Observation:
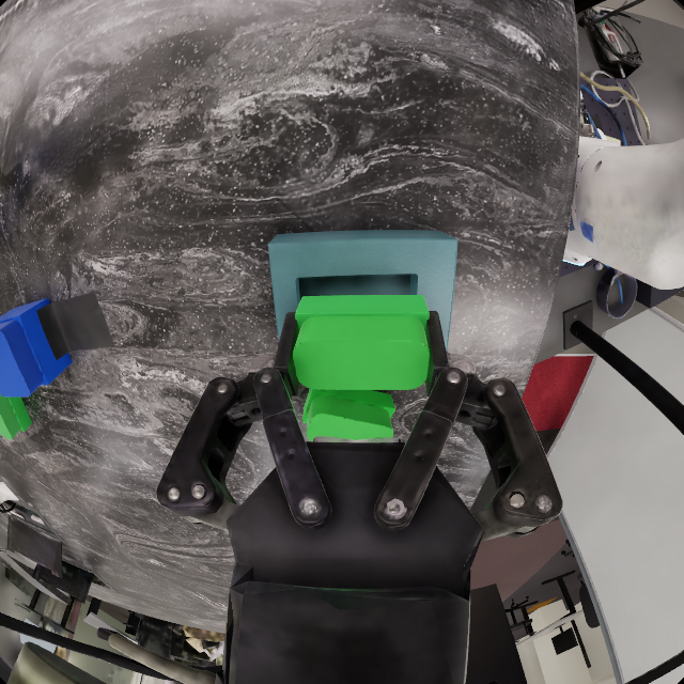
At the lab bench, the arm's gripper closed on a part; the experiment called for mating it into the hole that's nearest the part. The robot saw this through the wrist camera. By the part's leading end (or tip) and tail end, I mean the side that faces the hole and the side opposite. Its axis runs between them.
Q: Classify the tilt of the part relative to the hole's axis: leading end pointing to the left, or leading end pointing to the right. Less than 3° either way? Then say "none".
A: right
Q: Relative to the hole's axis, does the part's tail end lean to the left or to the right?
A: left
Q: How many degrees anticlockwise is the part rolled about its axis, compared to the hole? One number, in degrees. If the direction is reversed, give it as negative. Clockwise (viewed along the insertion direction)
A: 1
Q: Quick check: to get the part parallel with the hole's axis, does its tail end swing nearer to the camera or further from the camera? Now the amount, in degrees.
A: nearer, 6°
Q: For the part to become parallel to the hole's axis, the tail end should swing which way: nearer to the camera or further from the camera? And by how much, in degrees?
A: nearer, 6°
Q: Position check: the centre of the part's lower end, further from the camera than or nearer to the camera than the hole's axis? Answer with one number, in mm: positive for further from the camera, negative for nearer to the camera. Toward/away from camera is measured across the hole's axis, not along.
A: 5.1
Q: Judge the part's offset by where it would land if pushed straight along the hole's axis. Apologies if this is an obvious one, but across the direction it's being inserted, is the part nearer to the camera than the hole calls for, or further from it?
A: further
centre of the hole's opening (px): [357, 305]
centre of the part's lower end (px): [363, 321]
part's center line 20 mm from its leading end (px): [362, 342]
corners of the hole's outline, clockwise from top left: [295, 277], [418, 273], [414, 331], [300, 336]
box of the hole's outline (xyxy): [295, 273, 418, 336]
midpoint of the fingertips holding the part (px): [362, 317]
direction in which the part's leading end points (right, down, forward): [0.08, -0.57, 0.82]
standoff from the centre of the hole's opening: 10.9 mm
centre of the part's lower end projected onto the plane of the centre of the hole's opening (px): [361, 313]
